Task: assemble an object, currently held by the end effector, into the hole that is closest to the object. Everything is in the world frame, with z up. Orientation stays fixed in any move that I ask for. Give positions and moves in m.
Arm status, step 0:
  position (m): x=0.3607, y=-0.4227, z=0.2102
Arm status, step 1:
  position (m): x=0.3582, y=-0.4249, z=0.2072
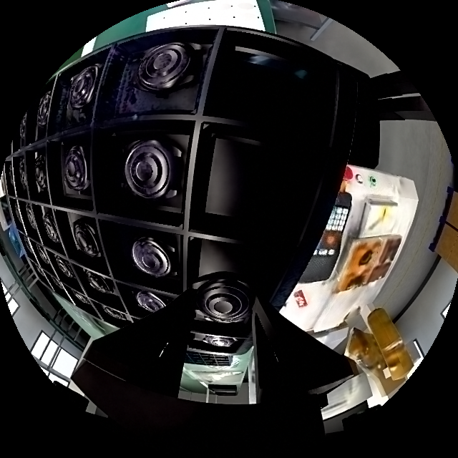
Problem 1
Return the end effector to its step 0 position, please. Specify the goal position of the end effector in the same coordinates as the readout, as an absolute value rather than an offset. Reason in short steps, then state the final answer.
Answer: Now at x=0.3582, y=-0.4249, z=0.2072
Move by x=0.0025, y=0.0022, z=0.0030
x: 0.3582 + 0.0025 = 0.3607
y: -0.4249 + 0.0022 = -0.4227
z: 0.2072 + 0.0030 = 0.2102
Answer: x=0.3607, y=-0.4227, z=0.2102
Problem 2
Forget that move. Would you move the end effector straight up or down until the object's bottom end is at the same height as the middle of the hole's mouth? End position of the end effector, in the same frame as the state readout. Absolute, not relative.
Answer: x=0.3582, y=-0.4249, z=0.1978
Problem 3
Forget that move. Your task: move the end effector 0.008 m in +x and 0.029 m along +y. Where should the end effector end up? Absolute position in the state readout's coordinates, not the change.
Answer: x=0.3662, y=-0.3959, z=0.2072
